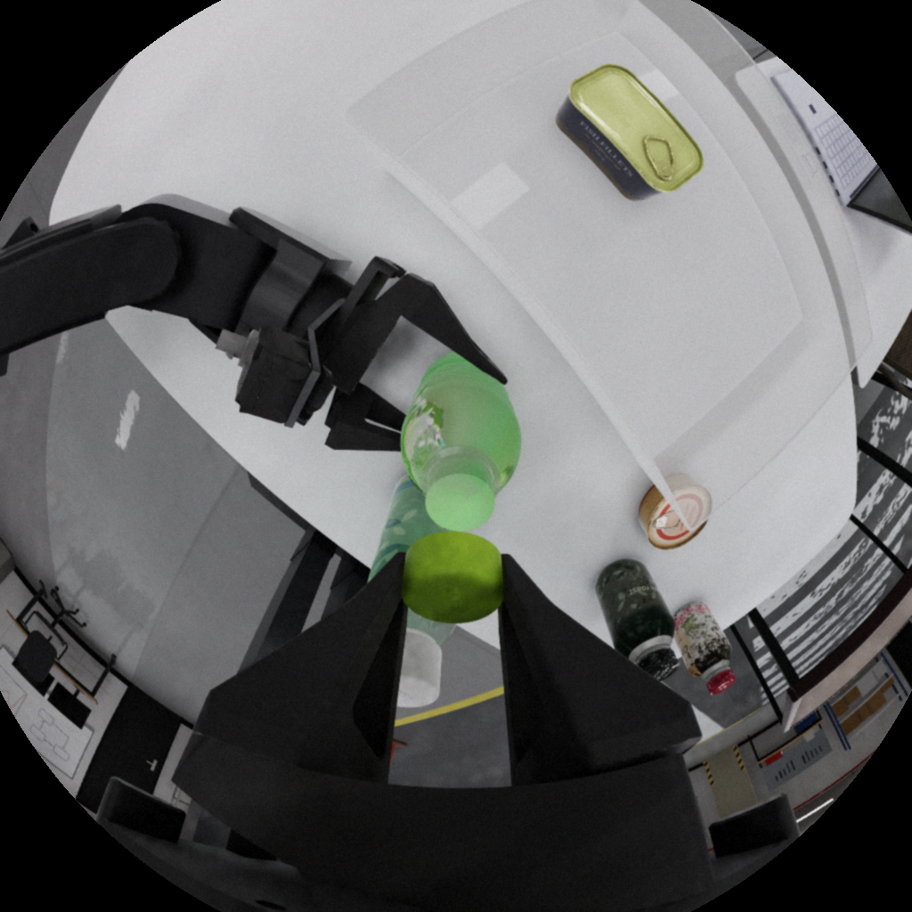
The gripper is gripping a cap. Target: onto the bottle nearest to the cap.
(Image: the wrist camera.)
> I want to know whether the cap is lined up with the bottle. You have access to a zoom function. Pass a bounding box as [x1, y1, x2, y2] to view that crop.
[360, 400, 560, 600]
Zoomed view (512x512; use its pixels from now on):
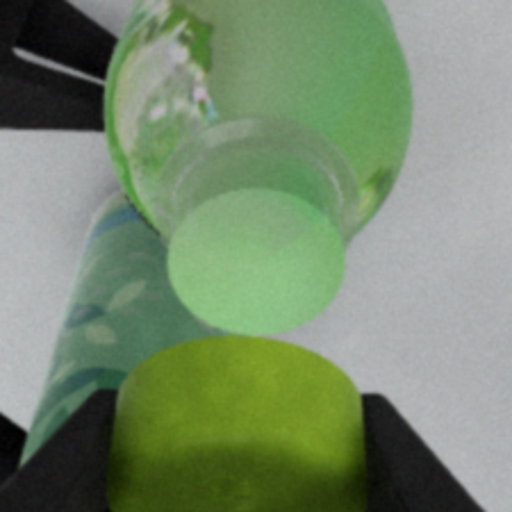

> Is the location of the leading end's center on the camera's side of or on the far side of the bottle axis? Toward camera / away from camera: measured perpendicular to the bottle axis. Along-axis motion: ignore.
far side

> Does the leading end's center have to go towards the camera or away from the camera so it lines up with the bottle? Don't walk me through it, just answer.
towards

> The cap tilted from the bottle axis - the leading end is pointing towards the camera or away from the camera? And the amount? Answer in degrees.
8° towards

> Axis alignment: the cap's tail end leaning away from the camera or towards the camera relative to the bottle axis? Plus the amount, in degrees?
8° away

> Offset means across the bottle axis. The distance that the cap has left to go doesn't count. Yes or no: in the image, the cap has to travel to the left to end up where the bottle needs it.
No
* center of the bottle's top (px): (256, 266)
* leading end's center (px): (239, 420)
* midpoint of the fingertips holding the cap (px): (239, 429)
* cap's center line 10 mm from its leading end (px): (237, 487)
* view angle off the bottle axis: 34°
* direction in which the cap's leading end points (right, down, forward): [0.03, -0.56, 0.83]
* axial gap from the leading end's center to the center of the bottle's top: 27.2 mm
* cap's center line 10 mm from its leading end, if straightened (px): (238, 480)
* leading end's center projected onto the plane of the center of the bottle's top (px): (242, 290)
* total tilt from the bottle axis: 8°
